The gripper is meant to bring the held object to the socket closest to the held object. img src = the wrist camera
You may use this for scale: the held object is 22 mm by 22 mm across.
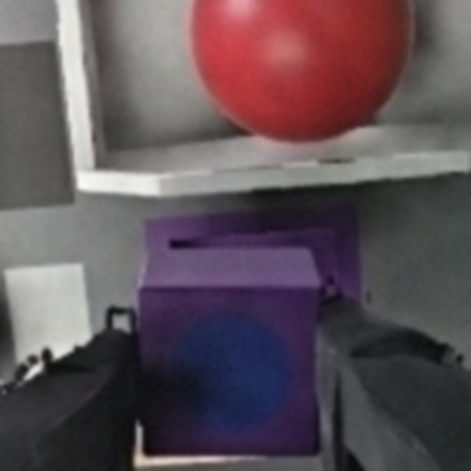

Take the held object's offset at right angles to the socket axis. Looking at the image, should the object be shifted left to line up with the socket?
No
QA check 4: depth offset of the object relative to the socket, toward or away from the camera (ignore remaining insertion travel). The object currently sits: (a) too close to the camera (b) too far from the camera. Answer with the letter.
a
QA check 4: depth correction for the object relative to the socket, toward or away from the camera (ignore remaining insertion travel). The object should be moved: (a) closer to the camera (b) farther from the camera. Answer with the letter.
b
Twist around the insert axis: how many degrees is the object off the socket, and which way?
3°, clockwise
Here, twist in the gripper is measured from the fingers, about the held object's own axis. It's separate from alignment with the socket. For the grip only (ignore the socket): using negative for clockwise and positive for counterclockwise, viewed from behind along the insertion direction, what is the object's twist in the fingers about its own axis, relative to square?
-2°
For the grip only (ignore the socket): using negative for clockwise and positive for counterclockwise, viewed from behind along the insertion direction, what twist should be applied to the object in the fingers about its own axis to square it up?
2°
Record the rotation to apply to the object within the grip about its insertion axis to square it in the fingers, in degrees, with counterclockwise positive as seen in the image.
+2°
